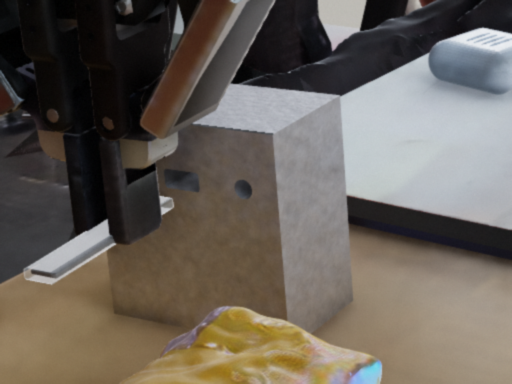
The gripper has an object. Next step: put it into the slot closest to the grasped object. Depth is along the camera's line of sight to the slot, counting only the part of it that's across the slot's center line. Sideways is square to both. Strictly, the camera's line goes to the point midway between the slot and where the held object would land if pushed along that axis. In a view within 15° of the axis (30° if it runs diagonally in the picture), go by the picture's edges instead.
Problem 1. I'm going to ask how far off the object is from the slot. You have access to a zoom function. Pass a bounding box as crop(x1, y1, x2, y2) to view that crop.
crop(80, 130, 220, 270)
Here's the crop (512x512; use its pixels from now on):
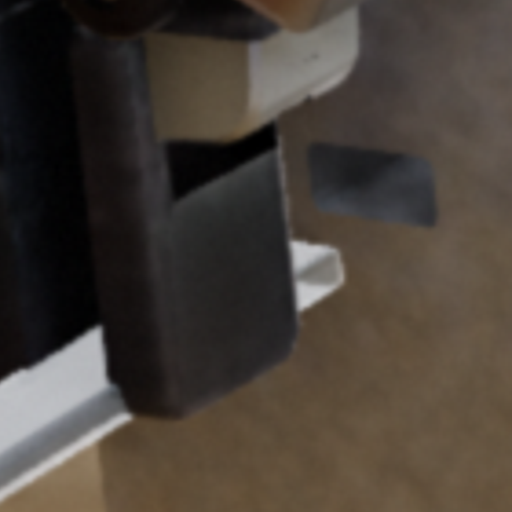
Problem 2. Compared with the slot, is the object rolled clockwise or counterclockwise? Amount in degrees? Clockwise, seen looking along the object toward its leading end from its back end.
1° clockwise
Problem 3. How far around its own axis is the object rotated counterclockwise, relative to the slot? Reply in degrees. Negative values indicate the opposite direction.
-1
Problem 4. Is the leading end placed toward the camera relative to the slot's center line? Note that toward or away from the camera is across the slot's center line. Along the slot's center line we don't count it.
No
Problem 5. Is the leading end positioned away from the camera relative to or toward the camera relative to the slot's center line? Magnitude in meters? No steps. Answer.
0.0036 m away
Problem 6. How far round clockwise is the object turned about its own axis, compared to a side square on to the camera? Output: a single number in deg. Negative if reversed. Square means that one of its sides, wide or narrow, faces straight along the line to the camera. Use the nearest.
33
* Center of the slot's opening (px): x=372, y=184
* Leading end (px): x=294, y=258
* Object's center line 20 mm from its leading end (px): x=172, y=333
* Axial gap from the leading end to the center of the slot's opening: 0.0110 m
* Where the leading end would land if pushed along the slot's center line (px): x=359, y=220
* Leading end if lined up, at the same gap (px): x=306, y=222
